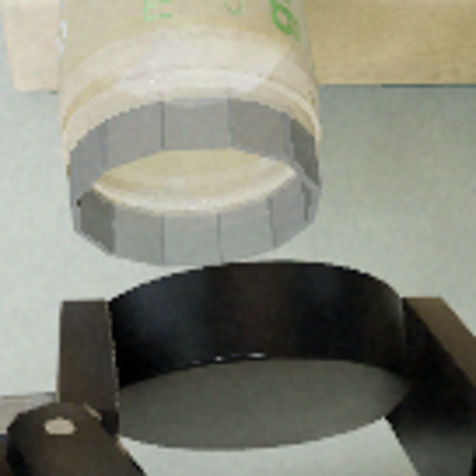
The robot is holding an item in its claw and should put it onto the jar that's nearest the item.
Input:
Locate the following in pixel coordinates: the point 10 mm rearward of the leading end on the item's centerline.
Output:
(251, 385)
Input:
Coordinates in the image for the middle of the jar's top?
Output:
(195, 211)
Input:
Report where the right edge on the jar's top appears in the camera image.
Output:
(322, 201)
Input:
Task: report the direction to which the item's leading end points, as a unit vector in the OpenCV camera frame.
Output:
[0.00, -0.85, 0.53]
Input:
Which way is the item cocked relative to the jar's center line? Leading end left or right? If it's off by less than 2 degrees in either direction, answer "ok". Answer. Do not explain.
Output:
ok
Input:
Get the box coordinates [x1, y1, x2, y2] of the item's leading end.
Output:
[90, 259, 402, 375]
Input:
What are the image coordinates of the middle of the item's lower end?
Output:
(247, 324)
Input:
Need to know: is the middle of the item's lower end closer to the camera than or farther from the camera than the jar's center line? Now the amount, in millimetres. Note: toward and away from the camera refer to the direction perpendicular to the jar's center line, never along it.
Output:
Closer, 2.3 mm
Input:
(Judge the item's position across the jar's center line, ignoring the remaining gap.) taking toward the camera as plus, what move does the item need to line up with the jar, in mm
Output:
-2.3 mm
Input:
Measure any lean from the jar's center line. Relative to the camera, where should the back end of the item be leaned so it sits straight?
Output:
Toward the camera
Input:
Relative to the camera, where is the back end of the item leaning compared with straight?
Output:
Away from the camera
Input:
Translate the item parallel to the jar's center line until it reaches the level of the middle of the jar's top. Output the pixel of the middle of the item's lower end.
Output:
(237, 201)
